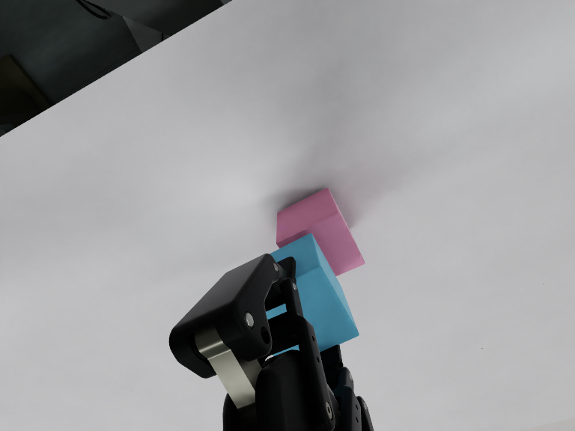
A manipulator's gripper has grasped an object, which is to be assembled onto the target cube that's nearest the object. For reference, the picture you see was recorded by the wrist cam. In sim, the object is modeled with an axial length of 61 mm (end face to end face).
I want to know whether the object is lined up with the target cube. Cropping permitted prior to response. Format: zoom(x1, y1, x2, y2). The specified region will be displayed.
zoom(190, 130, 460, 400)
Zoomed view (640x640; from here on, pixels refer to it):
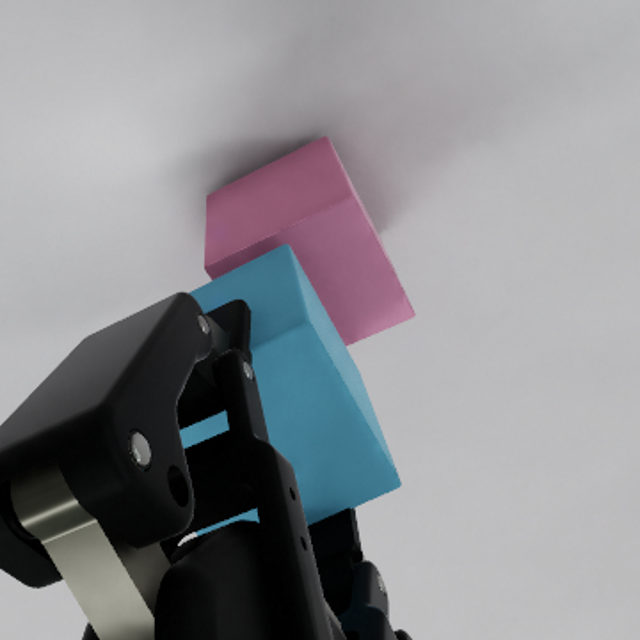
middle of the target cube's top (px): [312, 293]
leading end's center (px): [252, 344]
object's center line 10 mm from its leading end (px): [253, 358]
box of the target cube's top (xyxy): [201, 194, 418, 378]
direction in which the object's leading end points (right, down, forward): [-0.01, -0.28, 0.96]
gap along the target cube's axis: 10.3 mm
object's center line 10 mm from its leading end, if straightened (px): [254, 362]
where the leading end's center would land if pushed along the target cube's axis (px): [251, 326]

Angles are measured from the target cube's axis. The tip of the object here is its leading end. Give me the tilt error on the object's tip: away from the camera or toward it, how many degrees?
Away from the camera, 11°

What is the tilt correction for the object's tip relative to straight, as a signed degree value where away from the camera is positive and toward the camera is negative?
-11°

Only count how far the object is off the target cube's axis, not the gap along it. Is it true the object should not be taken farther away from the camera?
Yes

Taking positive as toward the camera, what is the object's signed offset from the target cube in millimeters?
-11.4 mm

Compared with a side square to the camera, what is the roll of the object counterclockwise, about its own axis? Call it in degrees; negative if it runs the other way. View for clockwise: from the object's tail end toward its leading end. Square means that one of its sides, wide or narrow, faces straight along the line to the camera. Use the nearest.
+24

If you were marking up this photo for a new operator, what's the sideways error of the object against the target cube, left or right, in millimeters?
Left, 25.0 mm

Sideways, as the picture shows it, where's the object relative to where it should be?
Too far left
